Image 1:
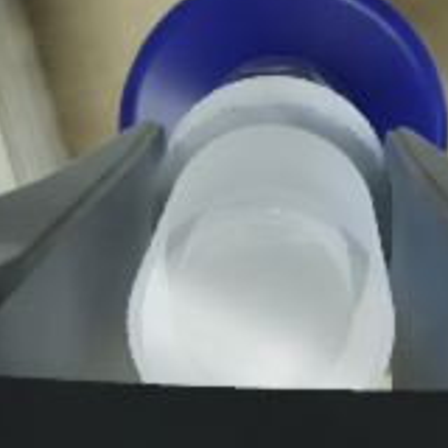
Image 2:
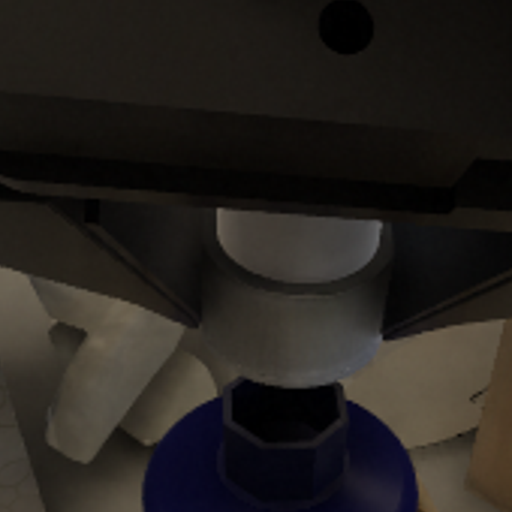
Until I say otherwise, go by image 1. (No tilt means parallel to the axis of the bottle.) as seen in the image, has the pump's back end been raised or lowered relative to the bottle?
it's been lowered.
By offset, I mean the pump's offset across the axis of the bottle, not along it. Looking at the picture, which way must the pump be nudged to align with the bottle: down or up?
Up
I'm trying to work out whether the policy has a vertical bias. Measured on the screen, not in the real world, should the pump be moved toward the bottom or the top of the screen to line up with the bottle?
Top
